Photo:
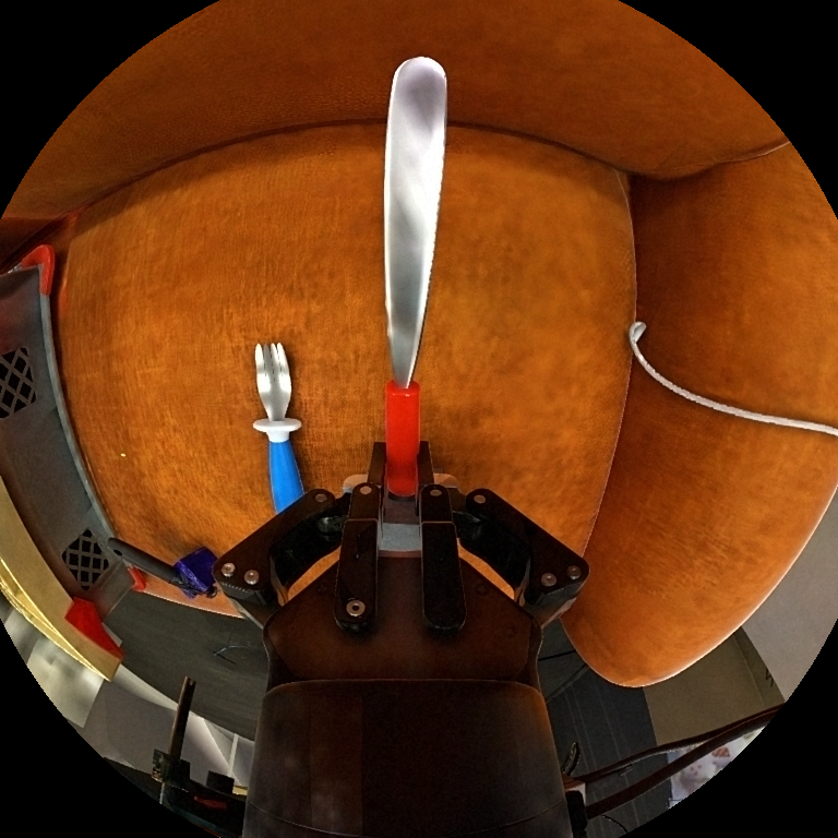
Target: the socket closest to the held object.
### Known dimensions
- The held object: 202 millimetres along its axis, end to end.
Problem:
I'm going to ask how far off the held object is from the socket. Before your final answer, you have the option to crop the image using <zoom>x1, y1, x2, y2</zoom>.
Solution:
<zoom>330, 400, 460, 530</zoom>
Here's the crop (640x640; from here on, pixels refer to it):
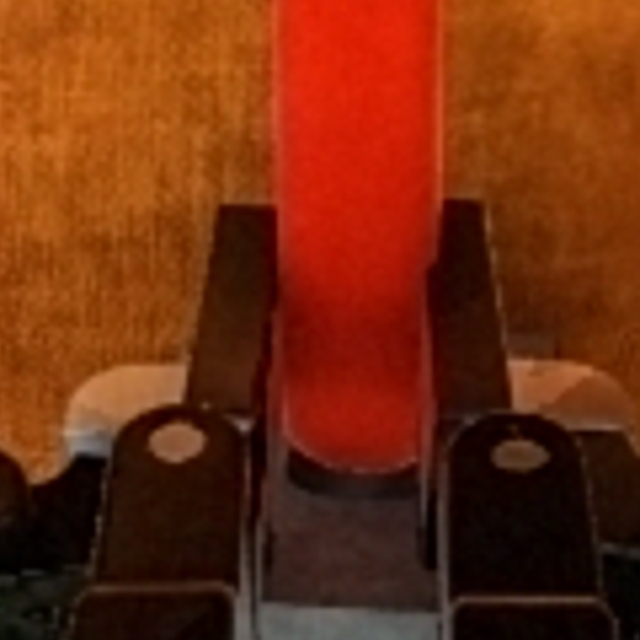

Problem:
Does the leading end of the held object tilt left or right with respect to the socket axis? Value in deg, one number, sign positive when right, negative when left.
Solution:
-0.5

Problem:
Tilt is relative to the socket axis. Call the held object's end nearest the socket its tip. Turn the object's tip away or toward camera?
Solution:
toward

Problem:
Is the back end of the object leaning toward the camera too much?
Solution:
Yes

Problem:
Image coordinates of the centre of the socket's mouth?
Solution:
(360, 469)

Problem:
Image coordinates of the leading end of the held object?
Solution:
(359, 452)

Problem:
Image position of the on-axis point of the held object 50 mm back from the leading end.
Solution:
(360, 173)

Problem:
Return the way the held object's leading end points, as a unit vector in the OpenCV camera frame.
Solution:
[-0.04, 0.72, 0.69]

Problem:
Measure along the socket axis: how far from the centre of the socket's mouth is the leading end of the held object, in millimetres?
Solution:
2 mm

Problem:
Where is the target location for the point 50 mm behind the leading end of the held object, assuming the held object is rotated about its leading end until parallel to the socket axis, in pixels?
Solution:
(355, 79)

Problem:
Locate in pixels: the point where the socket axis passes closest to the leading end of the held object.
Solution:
(360, 454)

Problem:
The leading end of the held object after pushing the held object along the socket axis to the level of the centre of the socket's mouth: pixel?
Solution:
(359, 467)
